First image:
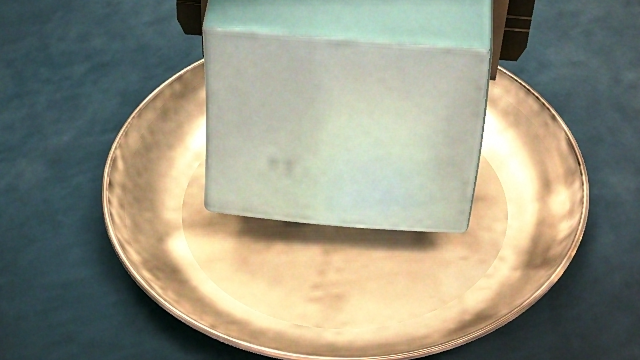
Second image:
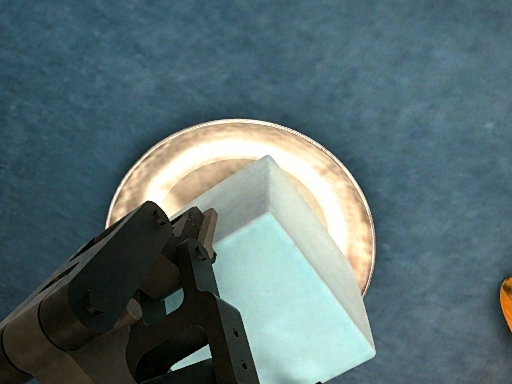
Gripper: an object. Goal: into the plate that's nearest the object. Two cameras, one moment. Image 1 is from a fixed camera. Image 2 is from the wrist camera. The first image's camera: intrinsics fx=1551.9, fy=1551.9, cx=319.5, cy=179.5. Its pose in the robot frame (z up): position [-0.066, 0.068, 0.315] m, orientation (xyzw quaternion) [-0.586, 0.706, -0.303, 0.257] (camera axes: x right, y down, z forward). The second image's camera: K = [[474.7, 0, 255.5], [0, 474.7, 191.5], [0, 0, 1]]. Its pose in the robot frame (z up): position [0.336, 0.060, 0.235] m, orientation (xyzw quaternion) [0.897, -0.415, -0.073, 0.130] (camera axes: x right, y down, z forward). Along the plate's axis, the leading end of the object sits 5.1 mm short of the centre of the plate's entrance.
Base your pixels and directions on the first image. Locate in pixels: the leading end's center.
(341, 139)

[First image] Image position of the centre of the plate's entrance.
(344, 175)

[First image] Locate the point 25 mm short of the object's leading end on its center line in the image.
(344, 74)

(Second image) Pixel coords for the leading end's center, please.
(252, 246)

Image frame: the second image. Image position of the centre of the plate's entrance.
(239, 254)

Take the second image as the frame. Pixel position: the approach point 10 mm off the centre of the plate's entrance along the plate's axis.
(237, 263)

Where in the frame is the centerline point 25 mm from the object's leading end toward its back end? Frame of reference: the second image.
(249, 272)

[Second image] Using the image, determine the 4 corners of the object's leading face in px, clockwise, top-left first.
(151, 226), (269, 149), (351, 266), (238, 330)

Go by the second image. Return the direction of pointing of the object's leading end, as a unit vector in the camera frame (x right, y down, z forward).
[0.04, -0.35, 0.94]

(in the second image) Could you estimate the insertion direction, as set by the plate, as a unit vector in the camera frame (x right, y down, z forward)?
[0.02, -0.29, 0.96]

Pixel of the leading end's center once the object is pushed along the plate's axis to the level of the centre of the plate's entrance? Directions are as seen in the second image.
(252, 242)

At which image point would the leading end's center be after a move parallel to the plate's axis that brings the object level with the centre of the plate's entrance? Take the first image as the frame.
(341, 152)

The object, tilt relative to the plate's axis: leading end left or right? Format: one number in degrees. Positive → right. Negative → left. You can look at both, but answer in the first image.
-2

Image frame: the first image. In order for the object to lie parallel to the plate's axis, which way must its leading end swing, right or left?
right

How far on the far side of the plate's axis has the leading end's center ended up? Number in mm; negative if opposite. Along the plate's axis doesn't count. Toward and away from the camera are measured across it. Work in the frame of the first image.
9.6

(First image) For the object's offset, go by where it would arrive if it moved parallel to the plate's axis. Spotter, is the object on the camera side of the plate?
No

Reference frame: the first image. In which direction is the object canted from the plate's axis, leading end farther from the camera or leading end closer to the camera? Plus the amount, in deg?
3° farther
